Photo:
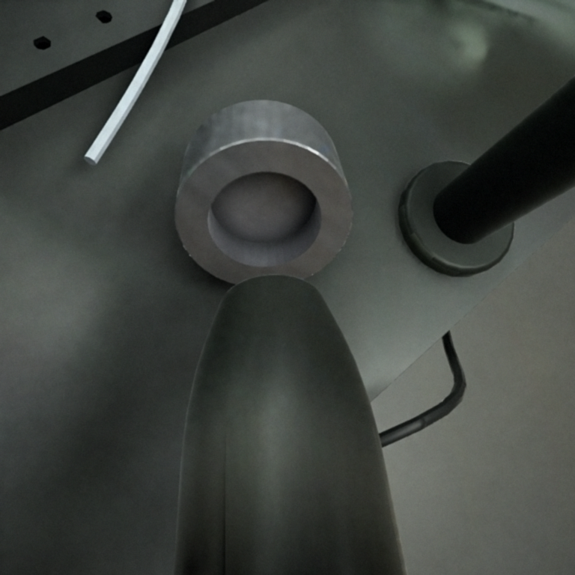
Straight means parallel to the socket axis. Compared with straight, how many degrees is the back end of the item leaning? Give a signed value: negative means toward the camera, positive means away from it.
+9.4°
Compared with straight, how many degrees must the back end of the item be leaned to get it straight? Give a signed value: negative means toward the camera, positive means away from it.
-9.4°
